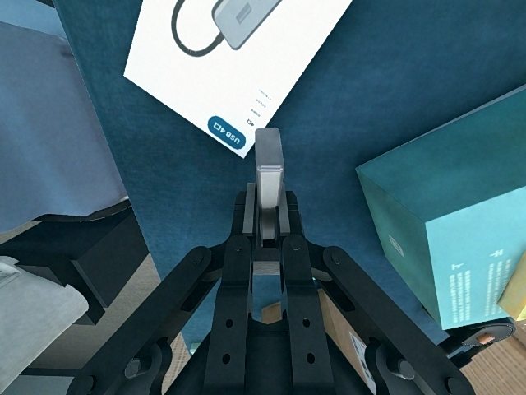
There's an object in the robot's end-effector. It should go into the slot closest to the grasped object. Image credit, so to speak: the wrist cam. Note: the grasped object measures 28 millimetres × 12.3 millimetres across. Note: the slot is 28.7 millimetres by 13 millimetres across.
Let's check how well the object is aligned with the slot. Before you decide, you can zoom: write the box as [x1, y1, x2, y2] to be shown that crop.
[180, 110, 350, 280]
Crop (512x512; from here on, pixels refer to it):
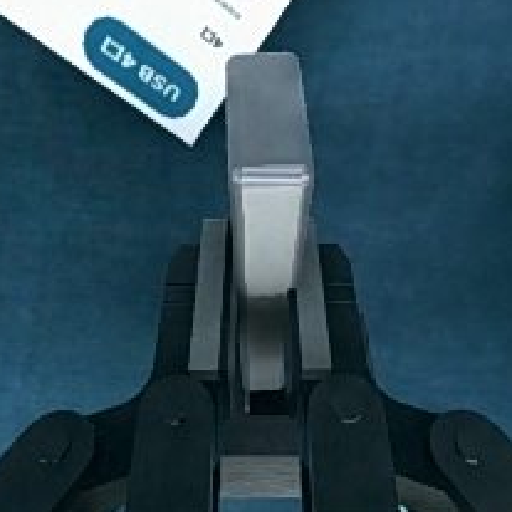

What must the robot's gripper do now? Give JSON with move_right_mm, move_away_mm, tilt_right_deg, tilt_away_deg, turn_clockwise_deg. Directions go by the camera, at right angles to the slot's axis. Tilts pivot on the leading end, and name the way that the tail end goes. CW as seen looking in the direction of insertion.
{"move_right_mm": 1.9, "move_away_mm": -6.3, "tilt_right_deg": -1, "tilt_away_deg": 11, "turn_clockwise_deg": 2}

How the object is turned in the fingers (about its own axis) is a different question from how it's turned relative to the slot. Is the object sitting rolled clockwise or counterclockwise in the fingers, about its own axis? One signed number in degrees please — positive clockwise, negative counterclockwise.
-2

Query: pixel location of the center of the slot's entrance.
(267,370)

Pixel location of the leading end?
(261,347)

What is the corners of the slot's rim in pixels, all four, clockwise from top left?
(246,331), (287,331), (291,415), (246,415)

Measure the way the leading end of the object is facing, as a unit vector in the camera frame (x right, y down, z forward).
[0.01, 0.52, 0.85]

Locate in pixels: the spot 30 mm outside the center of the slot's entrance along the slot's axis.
(267,310)

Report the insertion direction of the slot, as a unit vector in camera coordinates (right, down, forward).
[0.03, 0.67, 0.74]

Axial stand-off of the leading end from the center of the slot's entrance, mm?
3.3 mm

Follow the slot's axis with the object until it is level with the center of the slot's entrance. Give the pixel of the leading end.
(261,353)

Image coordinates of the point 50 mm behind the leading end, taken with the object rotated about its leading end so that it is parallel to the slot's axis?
(259,229)

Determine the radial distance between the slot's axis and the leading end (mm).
6.5 mm
